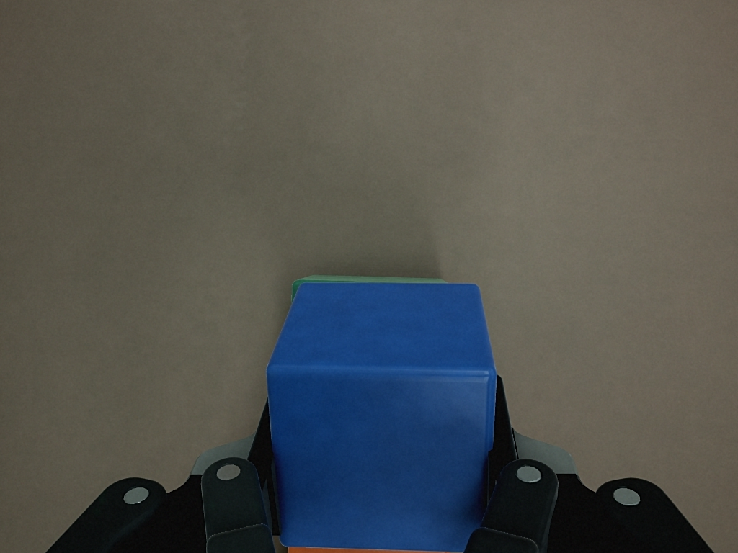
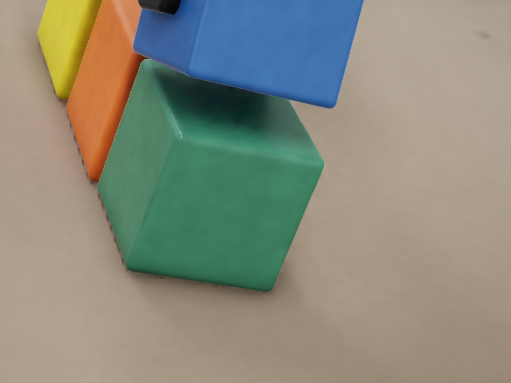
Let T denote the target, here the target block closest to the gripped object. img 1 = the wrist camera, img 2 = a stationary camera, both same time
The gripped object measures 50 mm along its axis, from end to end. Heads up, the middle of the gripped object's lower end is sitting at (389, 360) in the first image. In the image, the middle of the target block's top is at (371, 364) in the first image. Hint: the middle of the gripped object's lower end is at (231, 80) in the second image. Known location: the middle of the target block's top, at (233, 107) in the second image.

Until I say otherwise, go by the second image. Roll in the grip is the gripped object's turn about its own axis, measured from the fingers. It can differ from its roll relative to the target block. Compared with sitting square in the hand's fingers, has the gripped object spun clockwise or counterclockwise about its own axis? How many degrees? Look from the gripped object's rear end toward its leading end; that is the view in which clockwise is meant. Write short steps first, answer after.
Across its leading end, its midline runs from (156, 63) to (302, 96)
Square in the fingers, that would run from (157, 63) to (301, 96)
So it's rolled about 1° clockwise
Answer: Clockwise, 1 deg
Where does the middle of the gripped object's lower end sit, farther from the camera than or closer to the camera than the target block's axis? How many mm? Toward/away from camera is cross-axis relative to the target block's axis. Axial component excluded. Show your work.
Leading end at (231, 80), target block at (233, 107)
Gap along the axis ≈ 10.2 mm
Pushed straight on, it lands at (220, 109)
Its miss has a component of 6.3 px closer to the camera
Scale that way ≈ 1.3 px/mm
Offset = 6.3 / 1.3 = 4.8 mm
Answer: Closer, 4.8 mm
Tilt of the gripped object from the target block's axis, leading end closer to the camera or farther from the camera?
Closer
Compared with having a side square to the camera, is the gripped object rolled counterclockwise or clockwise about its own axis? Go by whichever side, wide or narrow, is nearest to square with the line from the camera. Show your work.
Across its leading end, its midline runs from (156, 63) to (302, 96)
Square to the camera, that would run from (151, 59) to (310, 101)
So it's rolled about 24° counterclockwise
Answer: Counterclockwise
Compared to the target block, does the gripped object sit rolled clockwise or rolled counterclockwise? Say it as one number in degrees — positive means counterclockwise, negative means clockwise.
2
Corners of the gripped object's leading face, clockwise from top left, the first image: (299, 280), (479, 281), (473, 435), (308, 431)
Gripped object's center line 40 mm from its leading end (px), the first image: (383, 441)
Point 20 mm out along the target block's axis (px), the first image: (369, 375)
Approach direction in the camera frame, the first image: [0.03, -0.03, 1.00]
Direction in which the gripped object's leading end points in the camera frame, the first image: [0.06, -0.37, 0.93]
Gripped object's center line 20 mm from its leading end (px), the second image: (247, 16)
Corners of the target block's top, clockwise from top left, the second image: (141, 55), (283, 84), (328, 162), (178, 134)
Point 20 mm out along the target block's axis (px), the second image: (255, 51)
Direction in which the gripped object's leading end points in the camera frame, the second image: [-0.25, 0.96, 0.12]
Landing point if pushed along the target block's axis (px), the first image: (389, 355)
